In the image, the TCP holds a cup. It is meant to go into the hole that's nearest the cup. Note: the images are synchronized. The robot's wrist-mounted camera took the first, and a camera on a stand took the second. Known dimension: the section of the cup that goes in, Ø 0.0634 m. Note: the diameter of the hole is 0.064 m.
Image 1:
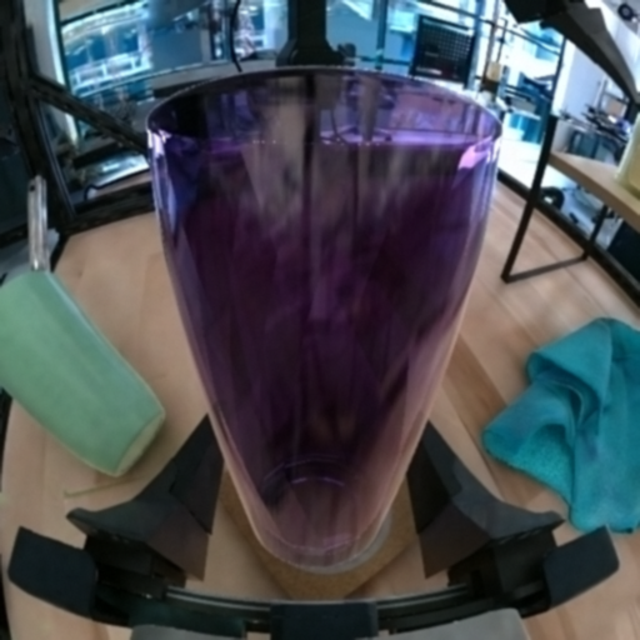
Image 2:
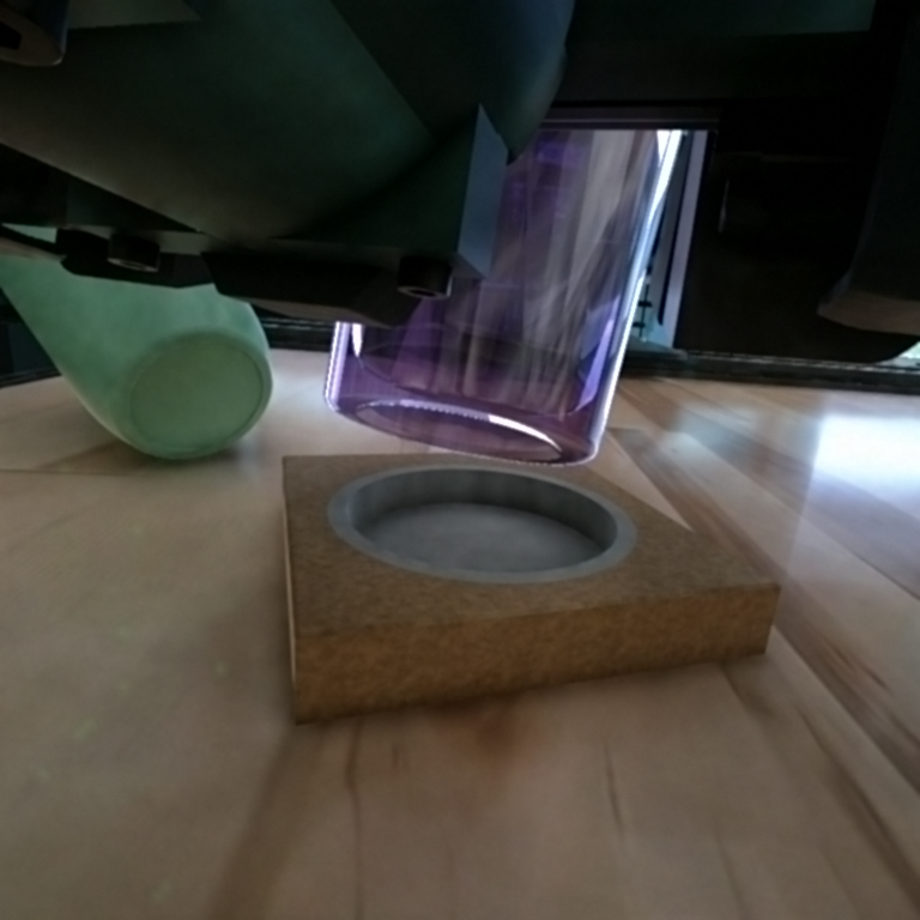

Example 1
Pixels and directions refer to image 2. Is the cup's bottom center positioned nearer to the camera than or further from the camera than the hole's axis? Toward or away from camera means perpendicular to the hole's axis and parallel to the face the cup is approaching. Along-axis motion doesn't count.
nearer
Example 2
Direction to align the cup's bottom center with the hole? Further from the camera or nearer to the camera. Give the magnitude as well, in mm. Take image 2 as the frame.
further, 2.6 mm
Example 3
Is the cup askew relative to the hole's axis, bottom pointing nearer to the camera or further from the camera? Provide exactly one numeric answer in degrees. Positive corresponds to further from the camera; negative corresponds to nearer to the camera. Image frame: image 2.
-24
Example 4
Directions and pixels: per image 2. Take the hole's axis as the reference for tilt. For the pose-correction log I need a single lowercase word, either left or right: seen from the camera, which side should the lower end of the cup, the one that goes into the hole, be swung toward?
right
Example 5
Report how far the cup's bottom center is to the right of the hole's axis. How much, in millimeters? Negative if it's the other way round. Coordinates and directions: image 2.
-6.7
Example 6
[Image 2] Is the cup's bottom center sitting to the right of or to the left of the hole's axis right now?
left
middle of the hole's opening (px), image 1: [325, 509]
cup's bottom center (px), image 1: [316, 513]
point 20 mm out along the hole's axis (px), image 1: [327, 503]
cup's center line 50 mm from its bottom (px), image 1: [317, 443]
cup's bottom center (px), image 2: [458, 435]
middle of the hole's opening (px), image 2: [481, 509]
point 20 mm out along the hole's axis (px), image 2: [488, 428]
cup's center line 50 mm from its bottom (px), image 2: [500, 232]
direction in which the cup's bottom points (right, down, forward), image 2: [-0.20, 0.97, -0.13]
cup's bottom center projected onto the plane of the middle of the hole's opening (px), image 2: [453, 511]
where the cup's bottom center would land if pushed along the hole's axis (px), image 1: [315, 517]
